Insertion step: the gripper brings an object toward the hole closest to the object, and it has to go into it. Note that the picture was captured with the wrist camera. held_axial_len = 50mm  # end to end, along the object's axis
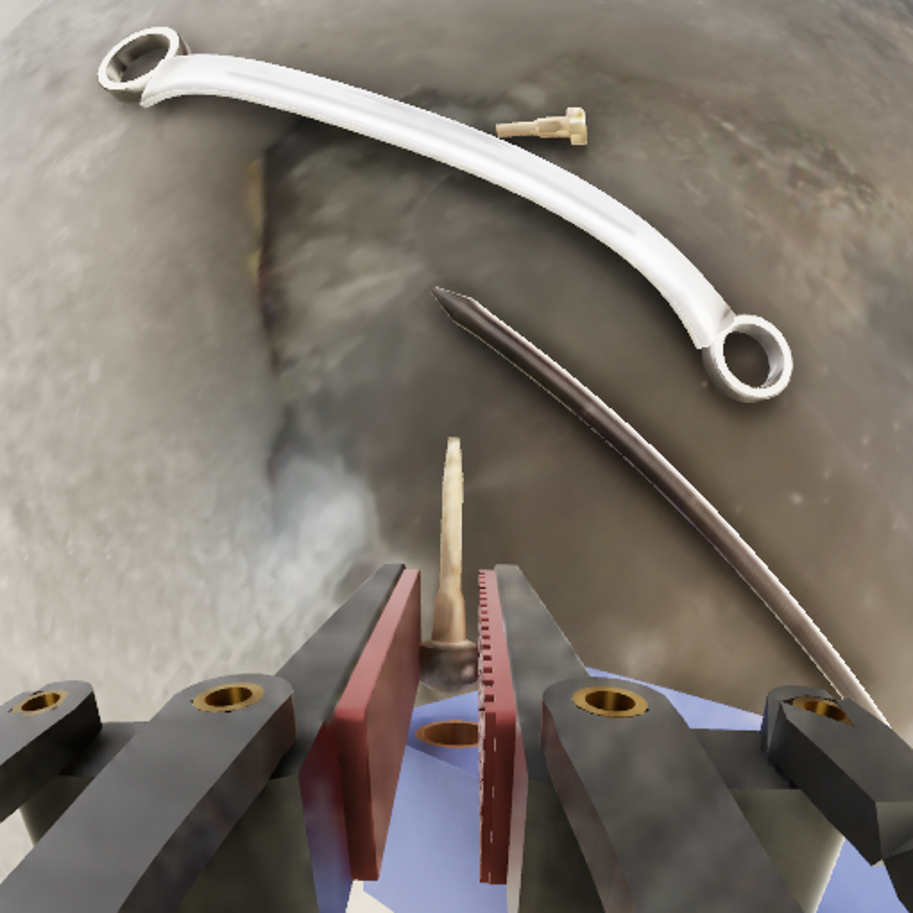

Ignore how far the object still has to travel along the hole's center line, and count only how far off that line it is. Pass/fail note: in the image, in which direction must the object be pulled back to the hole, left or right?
Right

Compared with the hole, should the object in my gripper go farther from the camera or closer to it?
It should go closer to the camera.
